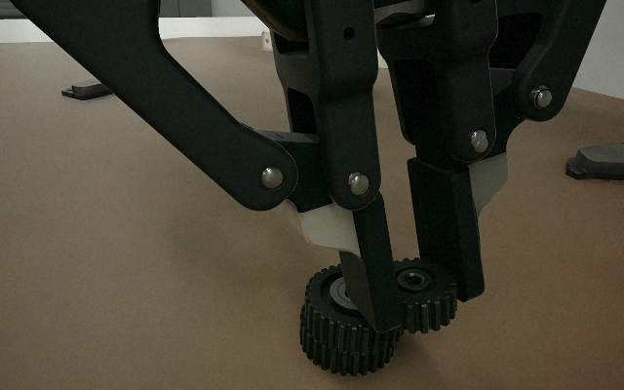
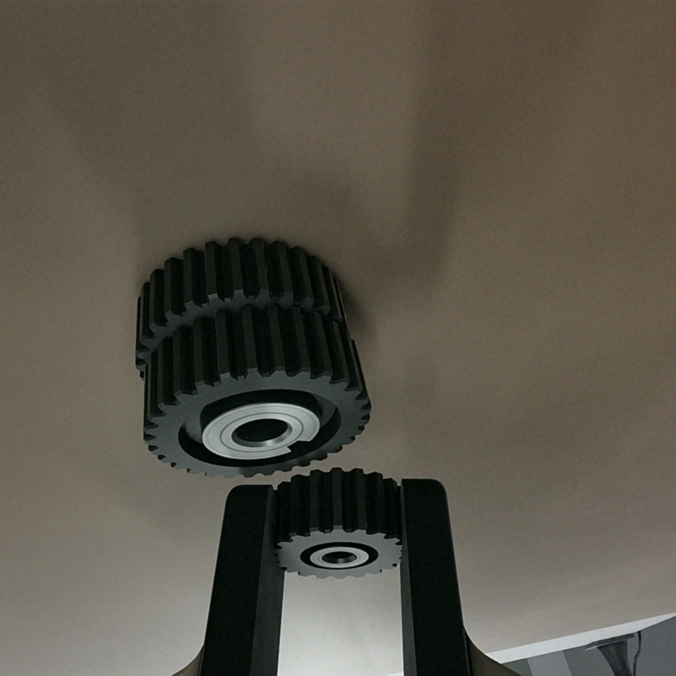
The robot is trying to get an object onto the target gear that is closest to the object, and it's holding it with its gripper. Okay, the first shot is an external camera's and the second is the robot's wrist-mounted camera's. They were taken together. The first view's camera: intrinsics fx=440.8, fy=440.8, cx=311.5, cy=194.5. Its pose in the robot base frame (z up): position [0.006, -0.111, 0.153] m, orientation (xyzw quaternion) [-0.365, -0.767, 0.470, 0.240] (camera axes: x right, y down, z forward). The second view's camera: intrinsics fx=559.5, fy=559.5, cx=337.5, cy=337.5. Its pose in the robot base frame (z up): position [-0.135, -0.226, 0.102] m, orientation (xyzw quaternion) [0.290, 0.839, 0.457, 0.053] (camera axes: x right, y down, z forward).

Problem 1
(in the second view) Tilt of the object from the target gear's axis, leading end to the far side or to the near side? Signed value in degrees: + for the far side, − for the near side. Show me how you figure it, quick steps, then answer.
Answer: Leading end at (337,498)
10 mm back along its center line: (339,559)
If it were straight, that would be at (349,560)
The difference has a component of 1.4 px to the near side
At about 1.7 px/mm, that's 1.4 / 1.7 = 0.8 mm
Its tail end leans asin(0.8 / 10) = 5° that way, so its leading end points to the far side
Answer: 5

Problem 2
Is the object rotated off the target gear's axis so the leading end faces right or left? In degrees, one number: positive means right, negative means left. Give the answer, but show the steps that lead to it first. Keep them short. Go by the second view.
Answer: Leading end at (337,498)
10 mm back along its center line: (339,559)
If it were straight, that would be at (349,560)
The difference has a component of 9.7 px left
At about 6.46 px/mm, that's 9.7 / 6.46 = 1.5 mm
Its tail end leans asin(1.5 / 10) = 9° that way, so its leading end points right
Answer: 9

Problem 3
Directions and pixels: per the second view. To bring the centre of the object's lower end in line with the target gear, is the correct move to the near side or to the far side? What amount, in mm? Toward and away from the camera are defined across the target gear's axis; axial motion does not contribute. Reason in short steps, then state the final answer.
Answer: The second view: leading end at (337,498), target gear at (261,433)
The first view: leading end at (415,306), target gear at (356,291)
Let g be the gap along the axis, d the offset away from the second view's camera, and s the offset to the right in the second view
s ≈ 10.0 mm
In the second view it looks 12.2 mm out along the axis: 0.89 g + 0.45 d - 0.03 s = 12.2
In the first view it looks -2.5 mm out along the axis: 0.79 g - 0.55 d + 0.29 s = -2.5
Solving: g = 5.3 mm, d = 17.4 mm
Answer: near side, 17.4 mm
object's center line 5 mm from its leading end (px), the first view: (414,292)
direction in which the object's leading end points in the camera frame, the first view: [0.15, 0.90, 0.41]
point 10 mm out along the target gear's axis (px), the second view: (269,500)
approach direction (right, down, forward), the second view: [-0.18, -0.80, 0.58]
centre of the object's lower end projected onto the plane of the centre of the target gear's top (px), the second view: (332,468)
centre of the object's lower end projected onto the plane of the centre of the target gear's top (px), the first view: (413,321)

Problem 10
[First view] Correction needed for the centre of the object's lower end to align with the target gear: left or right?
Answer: left
